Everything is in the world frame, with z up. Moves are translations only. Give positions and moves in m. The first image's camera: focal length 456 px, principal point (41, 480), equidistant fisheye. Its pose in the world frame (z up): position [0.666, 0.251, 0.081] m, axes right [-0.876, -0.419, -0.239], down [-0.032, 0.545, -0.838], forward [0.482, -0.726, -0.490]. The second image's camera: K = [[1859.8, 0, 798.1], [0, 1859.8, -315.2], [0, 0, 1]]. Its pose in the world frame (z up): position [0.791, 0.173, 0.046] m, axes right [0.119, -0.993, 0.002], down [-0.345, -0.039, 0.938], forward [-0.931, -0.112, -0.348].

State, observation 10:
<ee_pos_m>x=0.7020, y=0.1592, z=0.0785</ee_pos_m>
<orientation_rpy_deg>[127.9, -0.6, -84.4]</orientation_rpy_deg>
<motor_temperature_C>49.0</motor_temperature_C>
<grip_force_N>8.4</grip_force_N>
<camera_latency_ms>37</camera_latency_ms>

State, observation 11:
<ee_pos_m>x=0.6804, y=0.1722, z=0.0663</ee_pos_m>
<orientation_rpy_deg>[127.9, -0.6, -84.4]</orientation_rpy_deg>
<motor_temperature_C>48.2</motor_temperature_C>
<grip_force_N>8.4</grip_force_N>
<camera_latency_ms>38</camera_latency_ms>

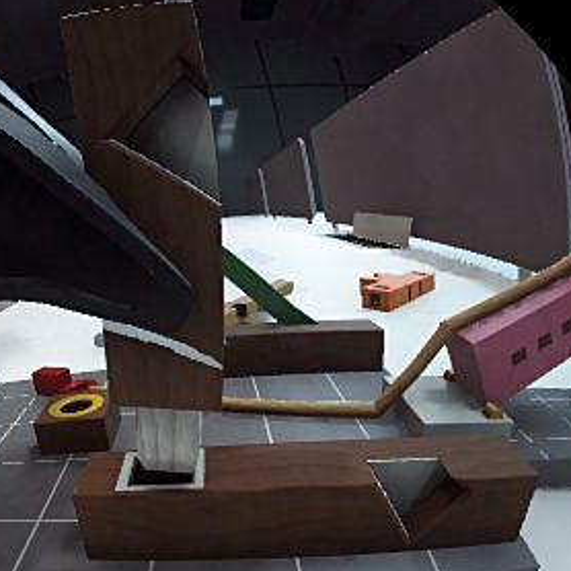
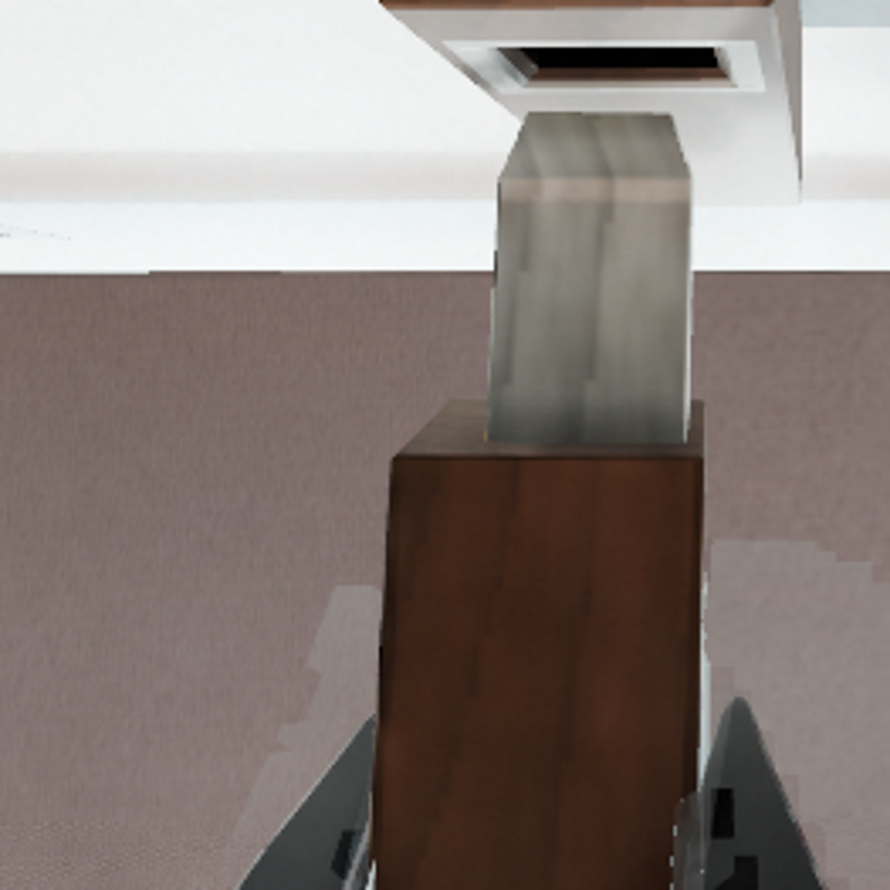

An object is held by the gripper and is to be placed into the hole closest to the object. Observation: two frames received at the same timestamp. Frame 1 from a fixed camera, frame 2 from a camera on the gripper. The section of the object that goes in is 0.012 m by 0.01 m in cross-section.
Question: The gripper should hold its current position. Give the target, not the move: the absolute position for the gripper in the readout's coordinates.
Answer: x=0.6804, y=0.1722, z=0.0663
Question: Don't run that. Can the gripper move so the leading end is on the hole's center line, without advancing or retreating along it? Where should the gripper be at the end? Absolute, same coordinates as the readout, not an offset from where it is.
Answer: x=0.6825, y=0.1716, z=0.0663
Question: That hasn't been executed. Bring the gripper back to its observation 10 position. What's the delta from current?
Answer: x=0.0216, y=-0.0130, z=0.0122
